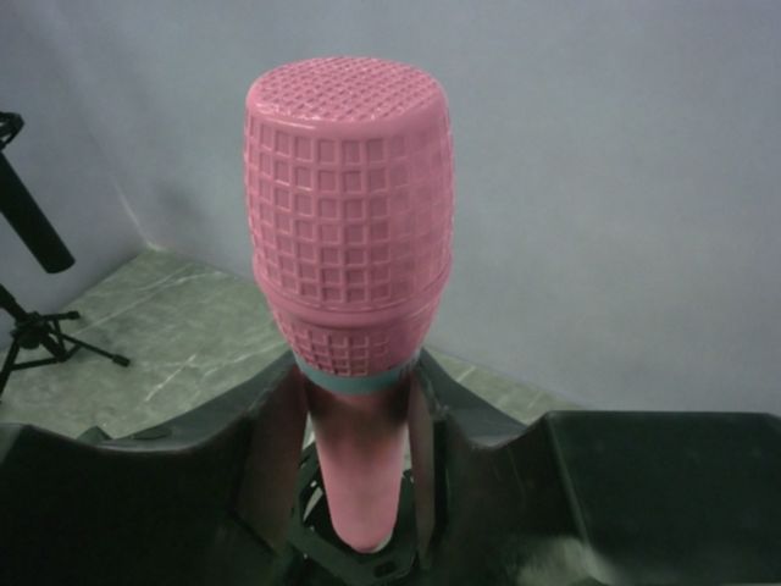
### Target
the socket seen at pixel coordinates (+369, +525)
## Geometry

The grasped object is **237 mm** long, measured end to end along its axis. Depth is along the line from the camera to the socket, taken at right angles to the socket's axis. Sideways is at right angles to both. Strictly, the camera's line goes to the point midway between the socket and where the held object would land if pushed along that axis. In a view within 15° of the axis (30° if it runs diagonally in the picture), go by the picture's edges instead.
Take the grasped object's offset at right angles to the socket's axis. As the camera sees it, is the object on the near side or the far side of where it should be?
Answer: the near side
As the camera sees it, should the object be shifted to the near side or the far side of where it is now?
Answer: the far side
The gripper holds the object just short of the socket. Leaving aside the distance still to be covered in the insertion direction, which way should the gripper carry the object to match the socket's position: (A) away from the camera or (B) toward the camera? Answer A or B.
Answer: A
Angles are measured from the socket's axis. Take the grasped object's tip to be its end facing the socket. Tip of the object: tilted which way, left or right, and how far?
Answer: 7° to the left
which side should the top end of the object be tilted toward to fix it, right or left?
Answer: left
